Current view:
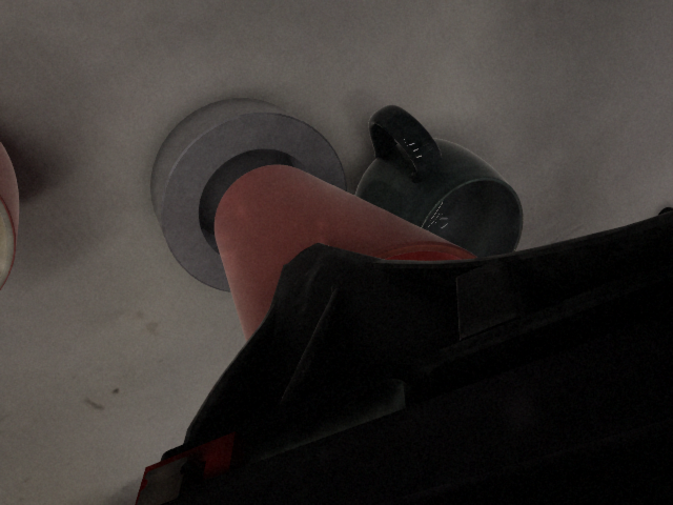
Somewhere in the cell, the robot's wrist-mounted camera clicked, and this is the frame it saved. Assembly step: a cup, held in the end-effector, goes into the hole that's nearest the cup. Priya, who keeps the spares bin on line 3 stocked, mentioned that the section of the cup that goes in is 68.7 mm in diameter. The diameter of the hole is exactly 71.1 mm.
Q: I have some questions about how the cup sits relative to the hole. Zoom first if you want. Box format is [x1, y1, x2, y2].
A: [120, 60, 350, 290]
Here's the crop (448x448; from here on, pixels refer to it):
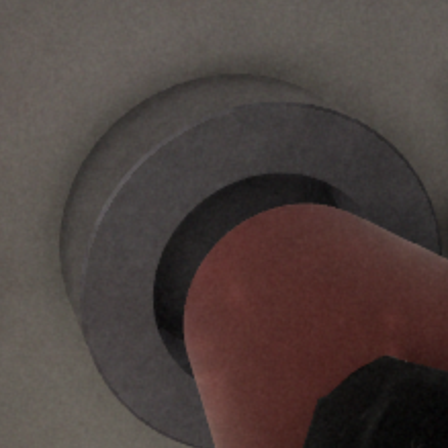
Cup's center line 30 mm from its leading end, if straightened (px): (333,356)
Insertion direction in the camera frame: [-0.42, -0.42, 0.81]
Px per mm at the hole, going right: 3.3
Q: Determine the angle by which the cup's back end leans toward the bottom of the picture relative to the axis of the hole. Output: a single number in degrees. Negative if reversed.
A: 0
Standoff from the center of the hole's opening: 30.9 mm
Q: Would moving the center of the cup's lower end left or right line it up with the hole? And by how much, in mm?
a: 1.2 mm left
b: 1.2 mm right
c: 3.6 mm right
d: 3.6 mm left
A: c
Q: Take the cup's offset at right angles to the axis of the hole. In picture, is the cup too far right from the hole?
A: No
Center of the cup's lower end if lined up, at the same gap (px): (308,331)
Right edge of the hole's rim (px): (384,272)
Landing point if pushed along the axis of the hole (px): (261,272)
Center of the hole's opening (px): (274,290)
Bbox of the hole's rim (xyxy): [153, 172, 384, 397]
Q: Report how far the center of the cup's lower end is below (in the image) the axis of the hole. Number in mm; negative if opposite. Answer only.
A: -6.5
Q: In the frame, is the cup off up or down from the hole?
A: up
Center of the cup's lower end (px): (294,311)
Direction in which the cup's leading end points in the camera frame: [-0.41, -0.41, 0.81]
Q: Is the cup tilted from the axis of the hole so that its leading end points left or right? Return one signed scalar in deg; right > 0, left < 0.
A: 0
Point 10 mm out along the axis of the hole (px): (284,303)
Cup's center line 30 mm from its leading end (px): (333,356)
